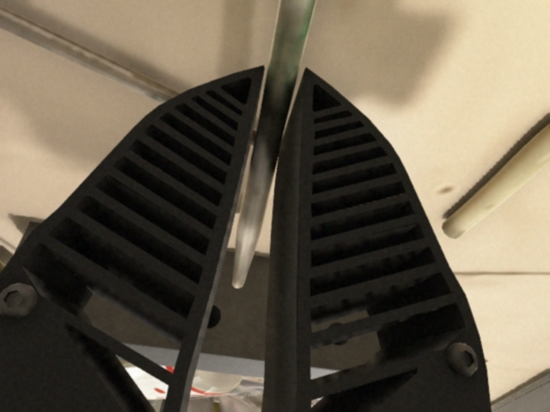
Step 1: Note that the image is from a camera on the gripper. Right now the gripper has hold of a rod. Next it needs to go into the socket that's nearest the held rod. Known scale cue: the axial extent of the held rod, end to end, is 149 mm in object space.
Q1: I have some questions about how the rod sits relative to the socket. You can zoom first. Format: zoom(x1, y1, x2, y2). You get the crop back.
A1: zoom(190, 240, 300, 350)
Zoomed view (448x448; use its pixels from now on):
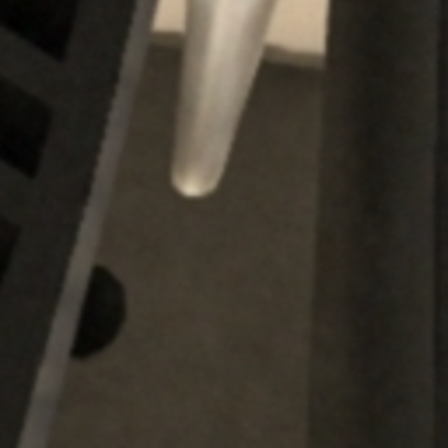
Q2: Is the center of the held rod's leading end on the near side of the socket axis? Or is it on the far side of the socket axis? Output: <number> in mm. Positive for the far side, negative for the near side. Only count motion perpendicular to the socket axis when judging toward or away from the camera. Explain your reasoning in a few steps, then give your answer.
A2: Leading end at (195, 172), socket at (79, 310)
Gap along the axis ≈ 28.9 mm
Pushed straight in, it lands at (170, 286)
Its miss has a component of 34.8 px to the far side
Scale that way ≈ 10.33 px/mm
Offset = 34.8 / 10.33 = 3.4 mm
Final answer: +3.4
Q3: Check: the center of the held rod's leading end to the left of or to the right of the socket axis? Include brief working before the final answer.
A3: Leading end at (195, 172), socket at (79, 310)
Gap along the axis ≈ 28.9 mm
Pushed straight in, it lands at (170, 286)
Its miss has a component of 86.5 px right
Scale that way ≈ 10.51 px/mm
Offset = 86.5 / 10.51 = 8.2 mm
Final answer: right
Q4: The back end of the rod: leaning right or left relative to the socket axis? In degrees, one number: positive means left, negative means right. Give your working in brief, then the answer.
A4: Leading end at (195, 172)
20 mm back along its center line: (218, 65)
If it were straight, that would be at (219, 66)
The difference has a component of 0.9 px left
At about 13.9 px/mm, that's 0.9 / 13.9 = 0.1 mm
Its back end leans asin(0.1 / 20) = 0° that way
Final answer: 0
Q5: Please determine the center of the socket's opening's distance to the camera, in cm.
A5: 16.5 cm
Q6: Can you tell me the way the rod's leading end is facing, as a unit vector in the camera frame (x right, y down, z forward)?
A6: [-0.16, 0.54, 0.83]
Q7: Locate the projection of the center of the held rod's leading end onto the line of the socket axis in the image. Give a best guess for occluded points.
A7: (88, 197)
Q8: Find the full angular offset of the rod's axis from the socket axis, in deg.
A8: 0
